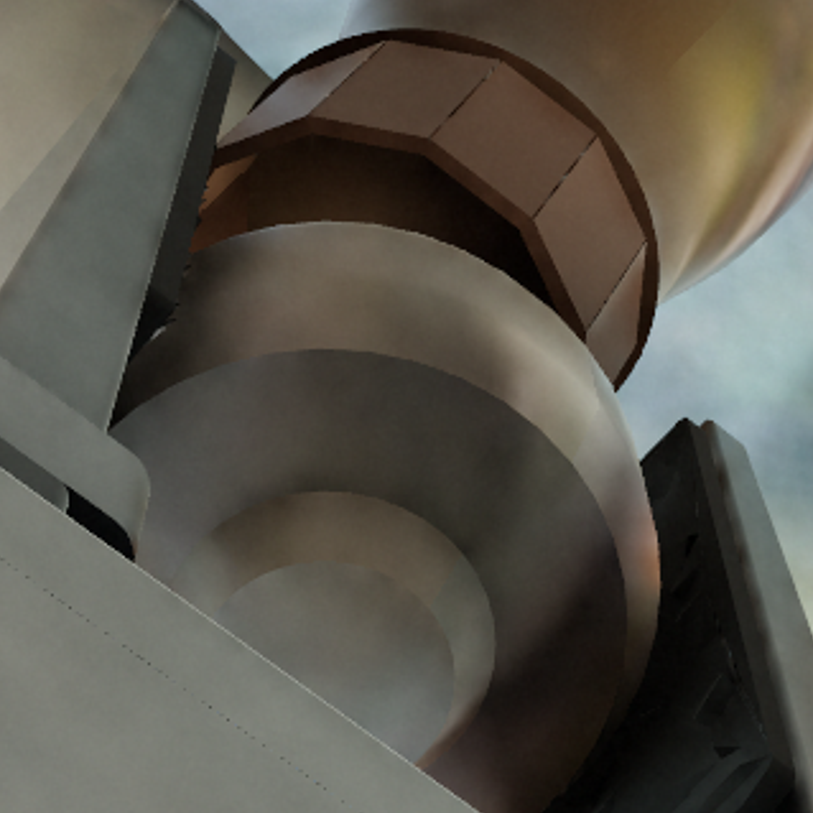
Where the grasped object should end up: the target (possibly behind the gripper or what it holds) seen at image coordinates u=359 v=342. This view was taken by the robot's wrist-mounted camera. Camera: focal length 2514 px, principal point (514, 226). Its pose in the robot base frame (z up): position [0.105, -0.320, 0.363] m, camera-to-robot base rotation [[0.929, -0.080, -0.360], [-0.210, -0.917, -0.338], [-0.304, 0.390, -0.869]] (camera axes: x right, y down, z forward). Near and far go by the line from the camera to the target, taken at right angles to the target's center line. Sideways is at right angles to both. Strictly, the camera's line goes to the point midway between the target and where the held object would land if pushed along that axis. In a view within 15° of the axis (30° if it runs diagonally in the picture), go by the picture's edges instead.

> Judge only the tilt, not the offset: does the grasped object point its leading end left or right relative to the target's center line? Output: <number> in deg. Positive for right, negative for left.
-13
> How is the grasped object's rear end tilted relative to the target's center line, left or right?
Right
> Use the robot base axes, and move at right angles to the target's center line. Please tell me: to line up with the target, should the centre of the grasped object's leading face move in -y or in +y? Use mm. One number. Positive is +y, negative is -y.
2.8
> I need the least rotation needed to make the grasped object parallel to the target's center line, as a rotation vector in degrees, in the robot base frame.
[2, -21, 0]
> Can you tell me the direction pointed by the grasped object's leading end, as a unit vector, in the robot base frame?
[-0.36, -0.03, -0.93]
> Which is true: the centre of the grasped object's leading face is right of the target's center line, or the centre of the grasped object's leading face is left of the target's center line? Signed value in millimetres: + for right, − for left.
5.6
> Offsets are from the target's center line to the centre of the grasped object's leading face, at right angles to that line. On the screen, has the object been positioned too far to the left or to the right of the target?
It has been positioned too far to the right.
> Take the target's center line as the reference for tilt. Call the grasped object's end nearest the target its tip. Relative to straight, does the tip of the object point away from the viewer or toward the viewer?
away
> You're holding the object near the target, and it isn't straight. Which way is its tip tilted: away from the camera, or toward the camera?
away
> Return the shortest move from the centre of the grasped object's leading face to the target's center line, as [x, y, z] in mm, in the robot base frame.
[-5.2, 2.8, 0.0]
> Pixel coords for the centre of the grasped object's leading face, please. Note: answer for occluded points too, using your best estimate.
(332, 498)
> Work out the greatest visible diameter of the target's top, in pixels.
473 px
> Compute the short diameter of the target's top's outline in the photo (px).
394 px
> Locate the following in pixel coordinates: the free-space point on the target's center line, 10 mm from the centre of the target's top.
(310, 400)
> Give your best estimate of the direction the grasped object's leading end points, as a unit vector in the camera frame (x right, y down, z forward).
[-0.05, -0.31, 0.95]
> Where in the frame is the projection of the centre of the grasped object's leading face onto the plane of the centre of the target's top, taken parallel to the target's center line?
(430, 370)
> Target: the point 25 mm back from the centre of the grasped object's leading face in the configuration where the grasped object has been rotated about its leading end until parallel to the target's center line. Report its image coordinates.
(181, 698)
